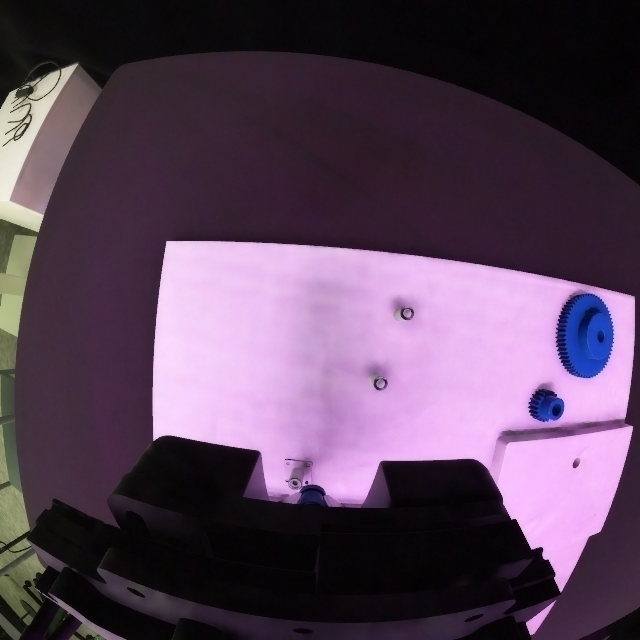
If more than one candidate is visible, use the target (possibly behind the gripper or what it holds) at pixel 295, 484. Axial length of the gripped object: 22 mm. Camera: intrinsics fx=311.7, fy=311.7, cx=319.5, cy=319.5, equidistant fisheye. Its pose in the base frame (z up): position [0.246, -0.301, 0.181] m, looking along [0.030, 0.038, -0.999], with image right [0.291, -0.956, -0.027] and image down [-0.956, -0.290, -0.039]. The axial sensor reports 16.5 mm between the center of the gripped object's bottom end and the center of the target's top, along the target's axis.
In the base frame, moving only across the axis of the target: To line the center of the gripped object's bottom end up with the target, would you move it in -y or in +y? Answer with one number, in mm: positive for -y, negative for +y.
-9.5
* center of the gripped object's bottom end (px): x=312, y=494
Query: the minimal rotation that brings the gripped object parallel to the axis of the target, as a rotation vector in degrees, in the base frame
[-3, 7, 0]
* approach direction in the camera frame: [0.03, 0.04, 1.00]
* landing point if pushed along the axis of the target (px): x=313, y=480
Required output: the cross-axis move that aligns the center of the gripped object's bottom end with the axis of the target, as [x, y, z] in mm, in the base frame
[-6.0, 9.5, 0.0]
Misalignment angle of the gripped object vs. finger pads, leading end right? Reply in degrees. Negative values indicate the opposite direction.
0
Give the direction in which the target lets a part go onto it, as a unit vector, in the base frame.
[0.00, 0.00, -1.00]
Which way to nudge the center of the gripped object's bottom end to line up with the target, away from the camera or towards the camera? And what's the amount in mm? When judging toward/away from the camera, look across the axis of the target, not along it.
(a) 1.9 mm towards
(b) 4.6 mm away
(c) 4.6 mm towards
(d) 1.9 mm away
b
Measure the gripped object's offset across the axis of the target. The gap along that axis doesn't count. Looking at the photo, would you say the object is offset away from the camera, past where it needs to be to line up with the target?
No
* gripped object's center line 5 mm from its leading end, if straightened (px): x=312, y=498
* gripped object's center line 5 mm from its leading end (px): x=312, y=500
